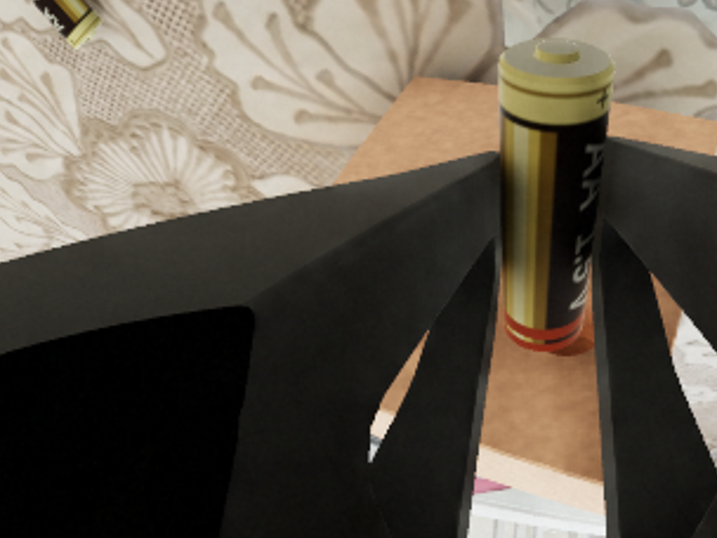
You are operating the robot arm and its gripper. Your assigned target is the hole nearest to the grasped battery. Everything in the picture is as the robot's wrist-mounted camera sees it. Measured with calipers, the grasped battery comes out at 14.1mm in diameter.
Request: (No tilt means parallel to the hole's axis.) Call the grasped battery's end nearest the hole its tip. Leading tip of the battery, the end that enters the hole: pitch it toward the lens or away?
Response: Away
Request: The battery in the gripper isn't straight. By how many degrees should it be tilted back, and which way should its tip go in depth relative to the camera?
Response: 11°, tip away from the camera
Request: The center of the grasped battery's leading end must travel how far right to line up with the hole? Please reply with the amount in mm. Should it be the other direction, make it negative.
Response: +5
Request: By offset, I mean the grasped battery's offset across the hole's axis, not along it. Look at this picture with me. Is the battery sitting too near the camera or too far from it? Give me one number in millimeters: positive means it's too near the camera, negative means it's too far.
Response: +6 mm
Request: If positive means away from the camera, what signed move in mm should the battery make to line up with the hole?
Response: +6 mm
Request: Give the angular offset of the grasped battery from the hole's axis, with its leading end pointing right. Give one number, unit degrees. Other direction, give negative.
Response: -9
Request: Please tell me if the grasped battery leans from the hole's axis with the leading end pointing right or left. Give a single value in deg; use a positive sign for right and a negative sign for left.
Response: -9
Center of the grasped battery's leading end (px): (542, 323)
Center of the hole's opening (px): (567, 319)
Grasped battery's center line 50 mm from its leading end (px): (558, 47)
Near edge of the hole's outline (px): (573, 355)
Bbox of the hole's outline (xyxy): [527, 286, 607, 356]
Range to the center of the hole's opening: 11.1 cm
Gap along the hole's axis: 11 mm
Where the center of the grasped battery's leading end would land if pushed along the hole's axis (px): (548, 351)
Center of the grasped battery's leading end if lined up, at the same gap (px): (563, 289)
